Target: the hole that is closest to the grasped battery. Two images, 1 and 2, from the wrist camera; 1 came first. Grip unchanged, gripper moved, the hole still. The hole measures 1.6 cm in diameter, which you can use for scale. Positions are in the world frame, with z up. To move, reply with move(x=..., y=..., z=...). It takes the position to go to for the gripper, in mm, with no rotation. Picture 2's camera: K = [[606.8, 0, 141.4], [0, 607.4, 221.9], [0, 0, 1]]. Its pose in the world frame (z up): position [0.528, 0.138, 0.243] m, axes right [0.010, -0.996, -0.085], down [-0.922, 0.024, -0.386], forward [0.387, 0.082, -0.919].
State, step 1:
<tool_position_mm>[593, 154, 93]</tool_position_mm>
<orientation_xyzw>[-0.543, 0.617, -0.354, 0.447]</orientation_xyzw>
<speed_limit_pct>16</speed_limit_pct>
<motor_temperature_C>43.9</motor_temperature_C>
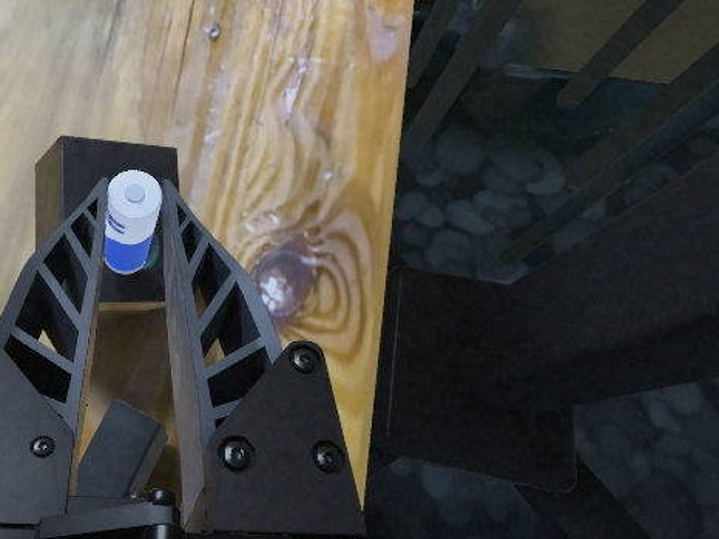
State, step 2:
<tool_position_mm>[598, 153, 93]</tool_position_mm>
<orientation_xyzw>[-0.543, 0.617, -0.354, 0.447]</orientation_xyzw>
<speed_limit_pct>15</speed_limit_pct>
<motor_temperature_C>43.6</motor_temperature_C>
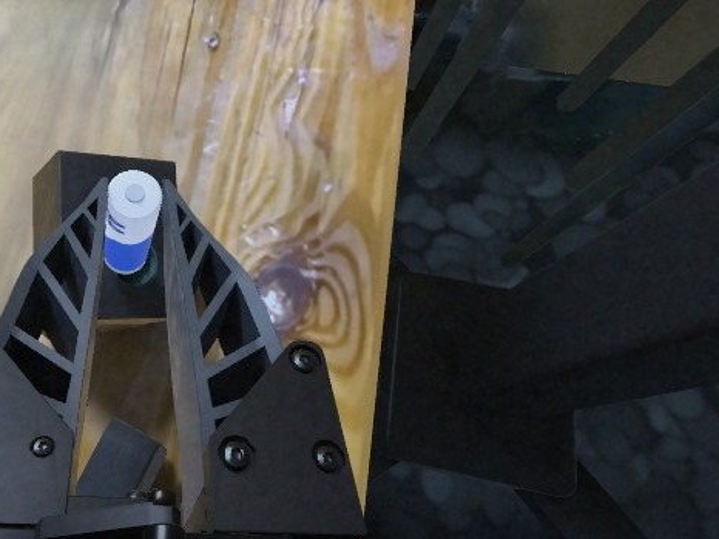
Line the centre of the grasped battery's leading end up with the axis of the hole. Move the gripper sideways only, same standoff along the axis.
move(x=597, y=148, z=90)
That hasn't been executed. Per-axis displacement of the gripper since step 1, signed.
[5, -1, 0]
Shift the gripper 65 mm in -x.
move(x=533, y=153, z=93)
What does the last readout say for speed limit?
15%
